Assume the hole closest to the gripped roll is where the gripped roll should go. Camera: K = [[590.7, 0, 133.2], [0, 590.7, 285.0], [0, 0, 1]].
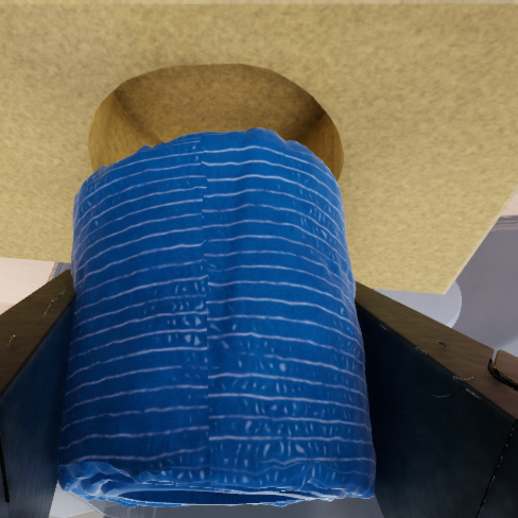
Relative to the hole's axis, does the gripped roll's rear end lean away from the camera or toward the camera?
Away
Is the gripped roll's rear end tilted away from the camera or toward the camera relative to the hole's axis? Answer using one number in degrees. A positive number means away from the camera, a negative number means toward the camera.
5.6
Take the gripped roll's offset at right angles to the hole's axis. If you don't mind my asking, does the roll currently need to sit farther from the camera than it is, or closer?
farther
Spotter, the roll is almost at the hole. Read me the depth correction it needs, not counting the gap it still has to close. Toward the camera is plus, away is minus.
-1.9 mm
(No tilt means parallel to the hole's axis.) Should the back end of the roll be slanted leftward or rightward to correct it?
It should be slanted leftward.
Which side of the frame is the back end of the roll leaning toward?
Right
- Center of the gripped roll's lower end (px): (203, 198)
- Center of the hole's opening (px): (209, 163)
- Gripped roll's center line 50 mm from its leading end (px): (209, 469)
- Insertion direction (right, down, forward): [0.17, -0.87, 0.47]
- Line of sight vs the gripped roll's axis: 58.8°
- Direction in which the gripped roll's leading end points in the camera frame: [0.03, -0.92, 0.39]
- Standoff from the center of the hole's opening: 10.5 mm
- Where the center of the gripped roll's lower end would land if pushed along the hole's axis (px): (209, 156)
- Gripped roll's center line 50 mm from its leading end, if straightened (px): (166, 460)
